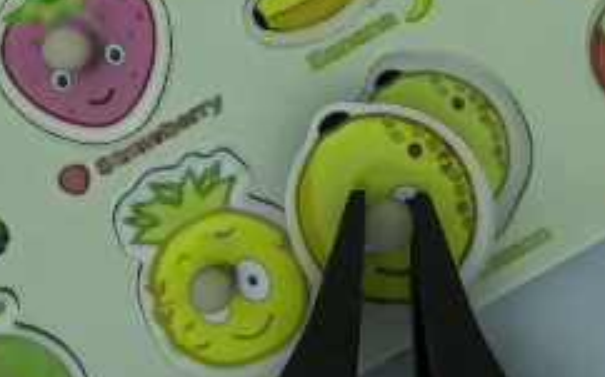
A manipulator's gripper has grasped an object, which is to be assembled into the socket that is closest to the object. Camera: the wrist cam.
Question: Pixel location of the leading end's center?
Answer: (388, 208)
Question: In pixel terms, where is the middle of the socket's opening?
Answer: (437, 150)
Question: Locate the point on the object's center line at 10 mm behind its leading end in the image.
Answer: (389, 220)
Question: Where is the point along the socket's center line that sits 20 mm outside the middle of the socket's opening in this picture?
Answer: (447, 170)
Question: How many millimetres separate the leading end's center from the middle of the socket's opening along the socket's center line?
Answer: Hard to tell from nearly end-on: probably 9 to 25 mm. A look from the side would settle it.
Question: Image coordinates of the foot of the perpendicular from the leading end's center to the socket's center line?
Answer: (444, 164)
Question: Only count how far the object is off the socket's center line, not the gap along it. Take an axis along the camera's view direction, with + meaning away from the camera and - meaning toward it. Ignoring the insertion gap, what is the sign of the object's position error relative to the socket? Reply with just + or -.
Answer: +
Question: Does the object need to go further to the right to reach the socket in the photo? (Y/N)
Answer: Y
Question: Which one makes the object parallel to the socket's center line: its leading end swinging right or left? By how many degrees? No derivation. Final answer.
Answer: Right, 1 degree
